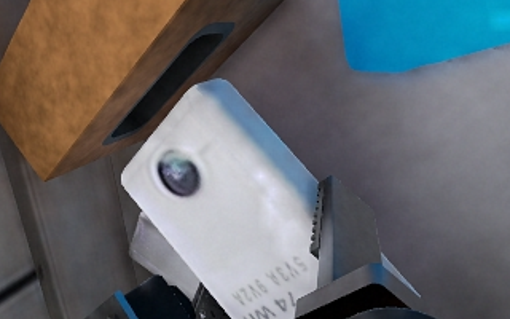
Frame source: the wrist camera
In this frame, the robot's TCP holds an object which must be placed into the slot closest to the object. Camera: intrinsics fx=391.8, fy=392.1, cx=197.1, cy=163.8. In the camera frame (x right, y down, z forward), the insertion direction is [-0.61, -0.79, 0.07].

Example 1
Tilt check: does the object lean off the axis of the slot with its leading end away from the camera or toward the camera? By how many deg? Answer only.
away, 2°
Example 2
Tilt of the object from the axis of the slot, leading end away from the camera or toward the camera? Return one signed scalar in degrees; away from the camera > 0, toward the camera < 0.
2
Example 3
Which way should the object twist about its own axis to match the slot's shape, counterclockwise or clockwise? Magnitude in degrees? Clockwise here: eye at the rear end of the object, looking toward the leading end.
clockwise, 1°
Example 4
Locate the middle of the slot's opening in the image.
(164, 89)
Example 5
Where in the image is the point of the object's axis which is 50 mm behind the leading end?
(236, 212)
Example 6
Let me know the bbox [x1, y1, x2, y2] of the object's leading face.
[117, 74, 217, 174]
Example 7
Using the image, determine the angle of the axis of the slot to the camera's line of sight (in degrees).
74°
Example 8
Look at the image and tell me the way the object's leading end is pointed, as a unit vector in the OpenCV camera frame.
[-0.65, -0.76, 0.11]
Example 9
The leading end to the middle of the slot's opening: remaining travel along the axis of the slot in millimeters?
14 mm
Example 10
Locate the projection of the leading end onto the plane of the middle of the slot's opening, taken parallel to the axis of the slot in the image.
(145, 103)
